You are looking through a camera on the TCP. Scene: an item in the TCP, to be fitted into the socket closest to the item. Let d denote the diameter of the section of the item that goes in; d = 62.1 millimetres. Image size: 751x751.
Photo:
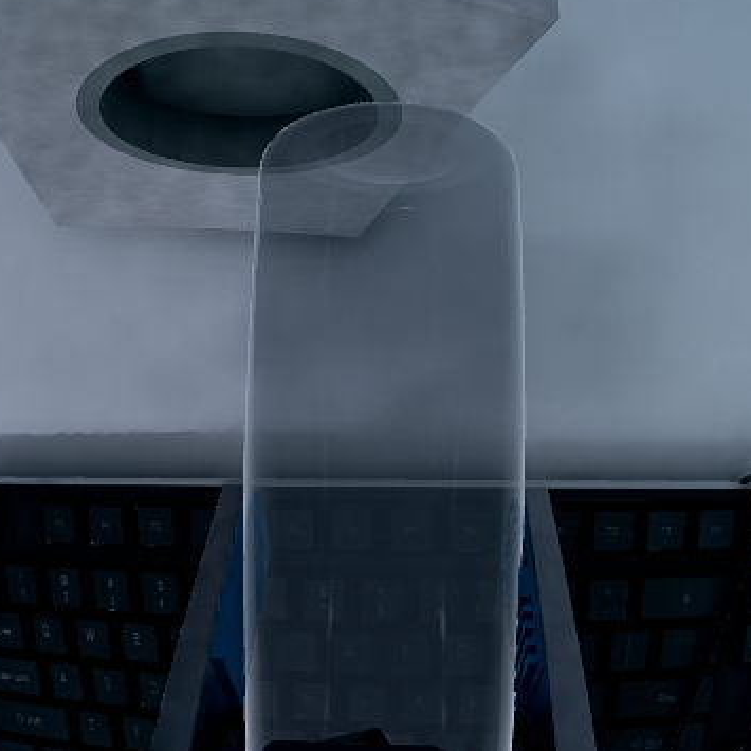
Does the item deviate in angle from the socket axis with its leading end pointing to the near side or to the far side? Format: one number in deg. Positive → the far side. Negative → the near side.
3
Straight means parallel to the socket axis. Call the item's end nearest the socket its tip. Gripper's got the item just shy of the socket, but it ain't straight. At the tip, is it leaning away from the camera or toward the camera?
Away
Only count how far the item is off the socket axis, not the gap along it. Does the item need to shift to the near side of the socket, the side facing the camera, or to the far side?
near
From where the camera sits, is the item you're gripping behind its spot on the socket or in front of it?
Behind
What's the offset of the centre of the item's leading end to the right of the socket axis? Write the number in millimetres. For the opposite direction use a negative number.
35.9
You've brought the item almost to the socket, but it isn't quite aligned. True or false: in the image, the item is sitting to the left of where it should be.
False
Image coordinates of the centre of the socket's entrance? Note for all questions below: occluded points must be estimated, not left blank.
(238,117)
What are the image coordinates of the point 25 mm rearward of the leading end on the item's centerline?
(387,249)
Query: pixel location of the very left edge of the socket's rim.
(103,122)
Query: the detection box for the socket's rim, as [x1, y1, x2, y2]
[99, 46, 378, 168]
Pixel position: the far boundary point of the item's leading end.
(377,198)
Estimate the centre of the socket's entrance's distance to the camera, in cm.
16.5 cm
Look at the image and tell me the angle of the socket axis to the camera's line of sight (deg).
64
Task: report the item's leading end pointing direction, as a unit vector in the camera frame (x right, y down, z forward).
[0.02, -1.00, -0.01]
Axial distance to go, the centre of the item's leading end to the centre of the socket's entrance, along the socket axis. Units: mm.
3.3 mm
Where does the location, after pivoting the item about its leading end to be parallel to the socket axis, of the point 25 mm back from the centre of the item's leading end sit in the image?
(387,250)
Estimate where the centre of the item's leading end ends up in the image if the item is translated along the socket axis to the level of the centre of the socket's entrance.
(389,143)
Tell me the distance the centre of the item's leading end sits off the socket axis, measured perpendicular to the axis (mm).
37.9
